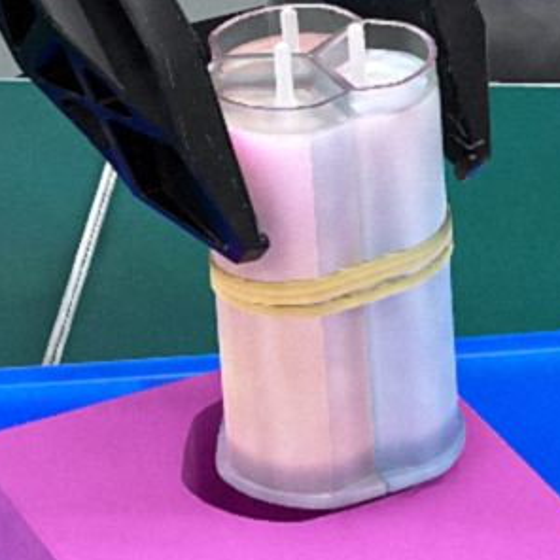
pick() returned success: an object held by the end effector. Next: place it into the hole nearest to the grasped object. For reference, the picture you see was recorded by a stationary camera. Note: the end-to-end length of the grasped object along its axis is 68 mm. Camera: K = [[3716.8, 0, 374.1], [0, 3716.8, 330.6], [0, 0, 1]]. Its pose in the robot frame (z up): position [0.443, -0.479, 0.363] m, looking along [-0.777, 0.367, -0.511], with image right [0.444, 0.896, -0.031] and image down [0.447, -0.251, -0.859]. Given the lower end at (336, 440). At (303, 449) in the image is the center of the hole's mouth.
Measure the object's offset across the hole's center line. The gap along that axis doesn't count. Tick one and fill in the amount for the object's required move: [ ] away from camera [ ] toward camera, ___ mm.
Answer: Toward camera, 1.0 mm
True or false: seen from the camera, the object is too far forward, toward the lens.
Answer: False
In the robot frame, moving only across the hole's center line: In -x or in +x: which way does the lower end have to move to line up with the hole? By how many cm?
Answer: -x, 0.11 cm
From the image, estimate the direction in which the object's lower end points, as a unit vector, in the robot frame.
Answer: [0.02, 0.01, -1.00]
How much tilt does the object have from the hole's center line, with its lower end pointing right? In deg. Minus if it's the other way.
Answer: +1.2
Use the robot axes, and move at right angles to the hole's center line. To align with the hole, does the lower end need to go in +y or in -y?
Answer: -y
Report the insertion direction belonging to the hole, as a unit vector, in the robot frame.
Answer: [0.00, 0.00, -1.00]
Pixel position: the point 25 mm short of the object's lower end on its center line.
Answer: (326, 294)
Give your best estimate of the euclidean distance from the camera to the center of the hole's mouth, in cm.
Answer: 55.5 cm
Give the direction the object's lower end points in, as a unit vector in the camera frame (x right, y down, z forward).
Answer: [0.05, 0.86, 0.50]
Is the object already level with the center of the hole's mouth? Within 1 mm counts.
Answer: Yes
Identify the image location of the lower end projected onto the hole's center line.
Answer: (303, 445)
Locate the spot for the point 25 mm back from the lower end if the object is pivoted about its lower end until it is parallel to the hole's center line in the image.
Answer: (330, 295)
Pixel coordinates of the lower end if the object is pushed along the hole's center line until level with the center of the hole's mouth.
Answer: (336, 444)
